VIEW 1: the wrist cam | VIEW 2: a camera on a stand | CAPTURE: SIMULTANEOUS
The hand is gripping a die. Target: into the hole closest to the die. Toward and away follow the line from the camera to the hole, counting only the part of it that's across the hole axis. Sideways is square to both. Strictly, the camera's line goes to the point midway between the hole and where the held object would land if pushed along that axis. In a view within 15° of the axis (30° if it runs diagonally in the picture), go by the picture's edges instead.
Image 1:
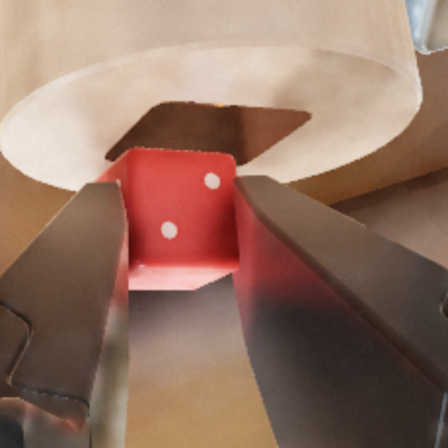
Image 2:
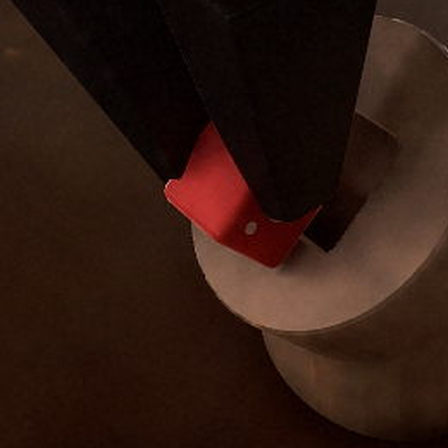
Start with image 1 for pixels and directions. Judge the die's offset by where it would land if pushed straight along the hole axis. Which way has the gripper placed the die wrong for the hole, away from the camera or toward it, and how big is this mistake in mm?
Away from the camera, 6.3 mm.

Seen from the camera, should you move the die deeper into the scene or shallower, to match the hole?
Shallower

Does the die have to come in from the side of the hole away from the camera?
Yes

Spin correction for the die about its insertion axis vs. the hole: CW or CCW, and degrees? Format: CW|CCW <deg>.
CCW 2

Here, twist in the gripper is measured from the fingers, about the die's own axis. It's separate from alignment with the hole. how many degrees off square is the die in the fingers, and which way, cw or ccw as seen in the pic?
20° cw

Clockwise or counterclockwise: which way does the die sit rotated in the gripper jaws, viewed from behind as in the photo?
Clockwise

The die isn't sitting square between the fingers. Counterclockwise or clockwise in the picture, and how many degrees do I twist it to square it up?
Counterclockwise, 20°

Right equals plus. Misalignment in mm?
-5.4 mm

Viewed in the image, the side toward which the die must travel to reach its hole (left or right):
Right

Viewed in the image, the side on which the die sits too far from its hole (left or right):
Left
